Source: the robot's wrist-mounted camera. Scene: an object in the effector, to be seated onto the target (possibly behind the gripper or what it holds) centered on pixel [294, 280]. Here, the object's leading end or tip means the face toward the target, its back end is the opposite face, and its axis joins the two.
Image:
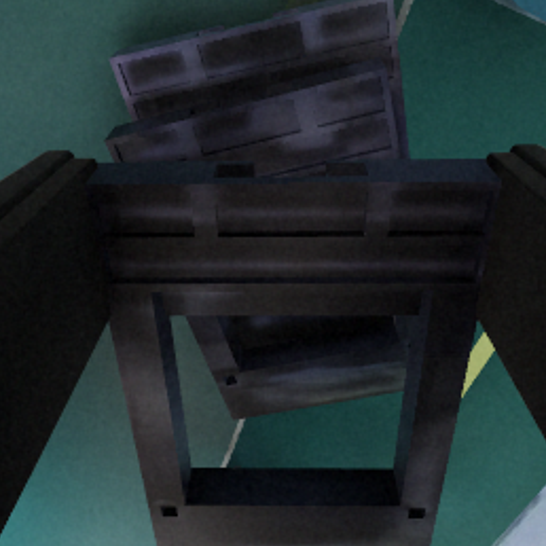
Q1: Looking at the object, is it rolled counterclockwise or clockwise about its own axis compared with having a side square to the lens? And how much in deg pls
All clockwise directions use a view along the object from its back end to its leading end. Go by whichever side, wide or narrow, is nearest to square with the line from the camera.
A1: 0 deg

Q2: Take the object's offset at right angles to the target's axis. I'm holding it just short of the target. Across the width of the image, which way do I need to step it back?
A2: To the right.

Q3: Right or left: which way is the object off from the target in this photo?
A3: It's off to the left.

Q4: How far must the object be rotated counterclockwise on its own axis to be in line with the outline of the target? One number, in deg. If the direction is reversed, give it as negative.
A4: 14

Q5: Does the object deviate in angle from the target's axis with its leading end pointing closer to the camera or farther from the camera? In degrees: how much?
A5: Farther, 2 deg

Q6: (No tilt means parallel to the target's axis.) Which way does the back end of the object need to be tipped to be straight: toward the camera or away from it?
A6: The back end needs to be tipped away from the camera.
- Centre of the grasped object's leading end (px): [291, 377]
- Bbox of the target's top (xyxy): [102, 65, 438, 420]
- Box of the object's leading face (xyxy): [98, 157, 485, 520]
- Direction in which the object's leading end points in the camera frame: [0.02, -0.48, 0.88]

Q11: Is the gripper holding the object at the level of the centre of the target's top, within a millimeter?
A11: No
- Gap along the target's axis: 27.0 mm
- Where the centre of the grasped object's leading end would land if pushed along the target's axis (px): [289, 281]
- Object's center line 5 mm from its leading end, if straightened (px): [291, 400]
